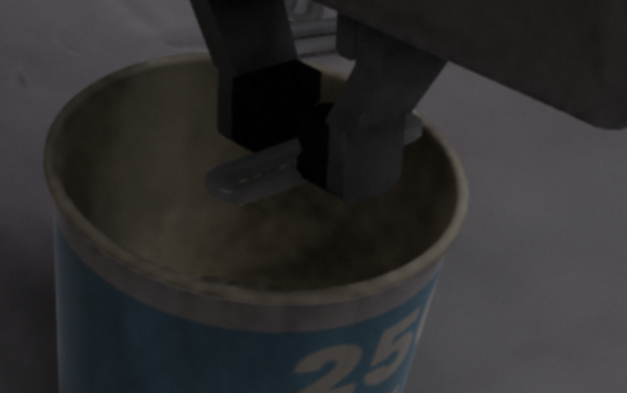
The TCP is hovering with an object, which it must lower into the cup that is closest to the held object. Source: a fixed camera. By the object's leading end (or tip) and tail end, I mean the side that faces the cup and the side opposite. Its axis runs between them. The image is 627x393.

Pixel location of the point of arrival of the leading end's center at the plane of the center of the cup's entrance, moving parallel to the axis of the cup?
(313, 183)

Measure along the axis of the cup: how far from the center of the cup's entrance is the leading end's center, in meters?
0.0059 m

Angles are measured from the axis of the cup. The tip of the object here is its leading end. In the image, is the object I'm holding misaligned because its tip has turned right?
Yes

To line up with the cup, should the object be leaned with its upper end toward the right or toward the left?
Its upper end should be leaned toward the right.

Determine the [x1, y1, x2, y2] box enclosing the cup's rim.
[57, 55, 458, 288]

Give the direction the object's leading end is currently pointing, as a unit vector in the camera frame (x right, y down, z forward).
[-0.02, 0.89, 0.46]

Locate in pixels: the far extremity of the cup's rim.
(275, 58)

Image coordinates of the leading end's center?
(316, 161)

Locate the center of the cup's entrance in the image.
(257, 163)

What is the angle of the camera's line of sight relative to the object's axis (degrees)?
64°

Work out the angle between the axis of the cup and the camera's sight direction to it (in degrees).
56°

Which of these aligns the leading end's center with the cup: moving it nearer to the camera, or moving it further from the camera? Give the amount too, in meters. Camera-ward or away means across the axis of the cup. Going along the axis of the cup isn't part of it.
further, 0.0048 m

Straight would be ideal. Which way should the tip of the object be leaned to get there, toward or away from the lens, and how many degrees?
Away from the lens, 8°

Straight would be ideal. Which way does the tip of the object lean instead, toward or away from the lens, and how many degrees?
Toward the lens, 8°
